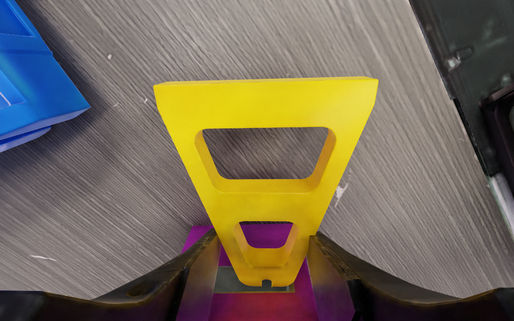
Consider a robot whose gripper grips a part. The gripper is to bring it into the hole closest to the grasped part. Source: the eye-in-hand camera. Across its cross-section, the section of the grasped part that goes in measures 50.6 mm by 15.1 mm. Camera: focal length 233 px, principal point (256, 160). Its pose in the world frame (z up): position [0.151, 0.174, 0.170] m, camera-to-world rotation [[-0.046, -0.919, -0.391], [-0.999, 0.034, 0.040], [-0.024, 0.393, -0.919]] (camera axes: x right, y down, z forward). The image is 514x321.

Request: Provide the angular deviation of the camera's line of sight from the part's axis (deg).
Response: 39
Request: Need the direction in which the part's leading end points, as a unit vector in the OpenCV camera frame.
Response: [0.03, 0.91, 0.41]
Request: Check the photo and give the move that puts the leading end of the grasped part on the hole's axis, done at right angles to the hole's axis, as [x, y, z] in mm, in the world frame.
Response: [0.0, 13.1, -0.6]
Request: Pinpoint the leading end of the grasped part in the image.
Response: (266, 277)
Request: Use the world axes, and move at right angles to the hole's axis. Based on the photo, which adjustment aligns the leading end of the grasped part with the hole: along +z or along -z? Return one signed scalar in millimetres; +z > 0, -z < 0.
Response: -0.6
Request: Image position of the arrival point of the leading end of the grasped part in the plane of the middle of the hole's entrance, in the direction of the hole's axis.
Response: (266, 279)
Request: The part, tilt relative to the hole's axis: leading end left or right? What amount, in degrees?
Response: 1° left
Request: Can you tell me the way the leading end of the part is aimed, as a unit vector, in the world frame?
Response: [-1.00, 0.02, -0.02]
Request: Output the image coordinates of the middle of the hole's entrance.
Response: (247, 278)
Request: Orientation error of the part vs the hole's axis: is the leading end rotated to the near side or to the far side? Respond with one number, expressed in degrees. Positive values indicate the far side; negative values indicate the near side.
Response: 1
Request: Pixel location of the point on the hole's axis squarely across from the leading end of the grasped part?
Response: (247, 276)
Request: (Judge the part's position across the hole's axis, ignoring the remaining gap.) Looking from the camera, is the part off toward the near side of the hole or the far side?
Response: Near side
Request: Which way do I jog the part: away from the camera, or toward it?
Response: away
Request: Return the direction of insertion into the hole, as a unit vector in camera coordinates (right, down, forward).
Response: [0.05, 0.92, 0.39]
